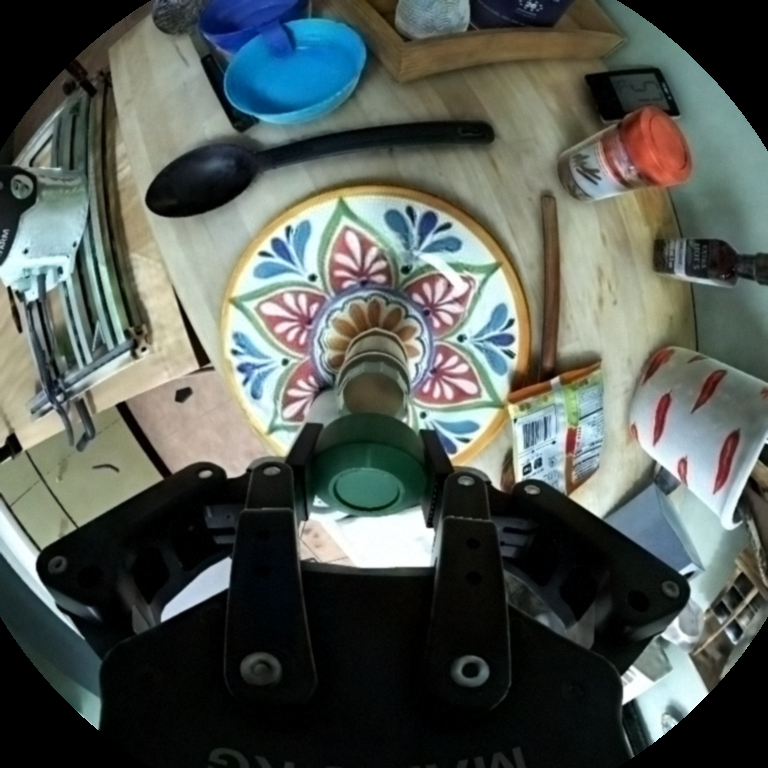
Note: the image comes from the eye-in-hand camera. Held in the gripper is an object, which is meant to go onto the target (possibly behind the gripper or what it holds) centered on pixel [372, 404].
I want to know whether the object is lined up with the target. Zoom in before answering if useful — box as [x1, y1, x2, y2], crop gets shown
[270, 290, 510, 530]
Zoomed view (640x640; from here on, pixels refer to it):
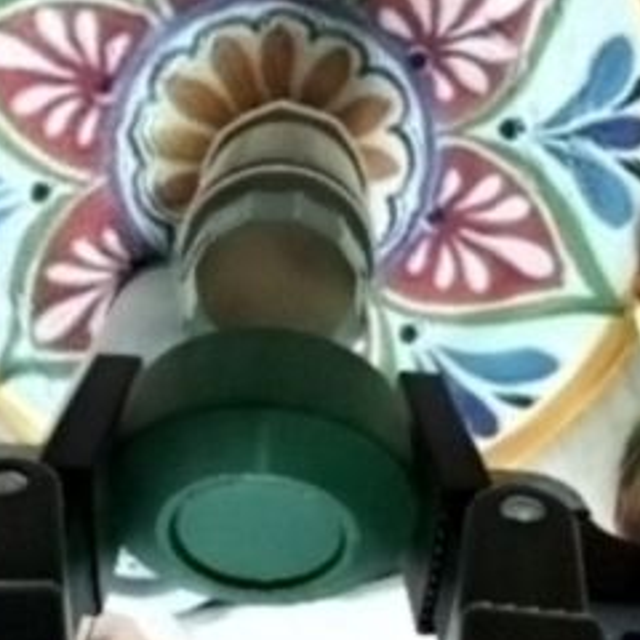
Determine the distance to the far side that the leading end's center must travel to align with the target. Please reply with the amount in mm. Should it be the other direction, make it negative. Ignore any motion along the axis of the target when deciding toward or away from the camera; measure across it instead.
-5.3
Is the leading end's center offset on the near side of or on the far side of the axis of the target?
far side
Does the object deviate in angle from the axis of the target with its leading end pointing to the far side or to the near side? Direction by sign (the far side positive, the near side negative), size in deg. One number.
-13
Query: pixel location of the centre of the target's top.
(274,304)
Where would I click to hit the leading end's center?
(265,437)
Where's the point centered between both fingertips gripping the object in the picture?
(264,417)
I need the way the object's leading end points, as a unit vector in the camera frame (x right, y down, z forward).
[0.02, -0.53, 0.85]
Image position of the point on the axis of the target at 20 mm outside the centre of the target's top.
(270,354)
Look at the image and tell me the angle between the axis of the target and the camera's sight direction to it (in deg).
23
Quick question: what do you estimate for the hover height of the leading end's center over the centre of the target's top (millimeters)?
35.5
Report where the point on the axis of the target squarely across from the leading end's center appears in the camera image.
(266,404)
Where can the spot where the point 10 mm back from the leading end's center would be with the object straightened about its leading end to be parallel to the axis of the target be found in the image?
(262,477)
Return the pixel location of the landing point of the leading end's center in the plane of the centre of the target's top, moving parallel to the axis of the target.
(272,331)
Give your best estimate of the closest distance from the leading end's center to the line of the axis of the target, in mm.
5.3
